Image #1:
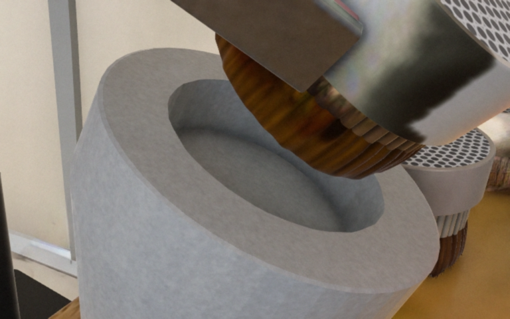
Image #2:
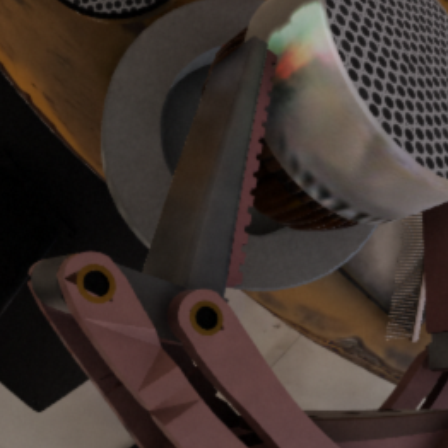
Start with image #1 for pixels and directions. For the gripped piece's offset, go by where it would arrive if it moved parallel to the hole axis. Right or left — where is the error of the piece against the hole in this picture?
Left
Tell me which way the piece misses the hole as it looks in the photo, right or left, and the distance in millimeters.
Left, 3.2 millimeters
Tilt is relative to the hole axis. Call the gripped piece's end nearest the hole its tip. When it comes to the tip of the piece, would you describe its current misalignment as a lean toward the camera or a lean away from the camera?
Away
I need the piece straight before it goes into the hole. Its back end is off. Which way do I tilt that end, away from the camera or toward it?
Away from the camera.
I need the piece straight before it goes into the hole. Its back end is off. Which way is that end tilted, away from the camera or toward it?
Toward the camera.
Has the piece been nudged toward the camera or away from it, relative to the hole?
Toward it
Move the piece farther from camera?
Yes
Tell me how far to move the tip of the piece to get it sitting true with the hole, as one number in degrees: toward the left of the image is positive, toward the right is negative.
-17°
